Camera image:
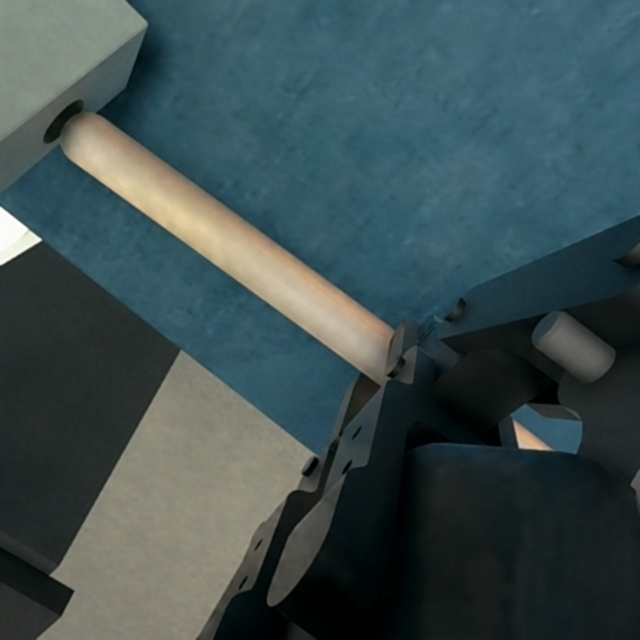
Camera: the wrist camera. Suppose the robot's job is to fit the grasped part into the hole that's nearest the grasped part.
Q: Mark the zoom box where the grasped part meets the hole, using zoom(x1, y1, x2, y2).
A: zoom(30, 60, 250, 280)
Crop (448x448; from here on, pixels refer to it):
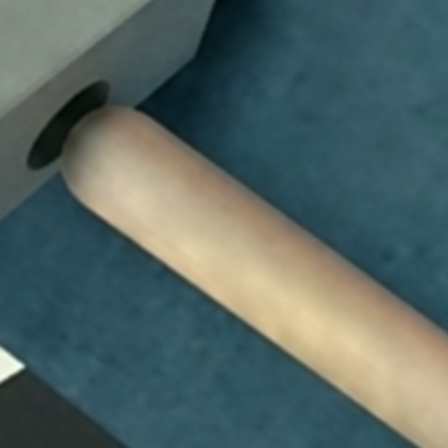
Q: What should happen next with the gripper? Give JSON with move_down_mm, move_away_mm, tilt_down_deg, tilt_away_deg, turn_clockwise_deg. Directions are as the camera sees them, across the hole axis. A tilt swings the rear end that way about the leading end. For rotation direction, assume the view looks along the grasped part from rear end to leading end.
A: {"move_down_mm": 0.2, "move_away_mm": -4.5, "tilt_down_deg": 5, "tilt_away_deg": 14, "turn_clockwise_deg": 0}
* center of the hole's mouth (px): (68, 125)
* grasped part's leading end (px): (85, 138)
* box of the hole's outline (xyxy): [26, 79, 109, 170]
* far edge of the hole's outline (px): (81, 136)
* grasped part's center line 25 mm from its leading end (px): (234, 249)
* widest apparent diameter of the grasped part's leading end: 90 px
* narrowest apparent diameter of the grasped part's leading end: 48 px
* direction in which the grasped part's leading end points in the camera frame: [-0.80, -0.60, -0.03]
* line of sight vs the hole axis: 75 degrees
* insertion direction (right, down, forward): [-0.72, -0.64, -0.27]
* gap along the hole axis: 1.4 mm
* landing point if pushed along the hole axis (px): (77, 131)
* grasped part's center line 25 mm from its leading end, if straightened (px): (233, 267)
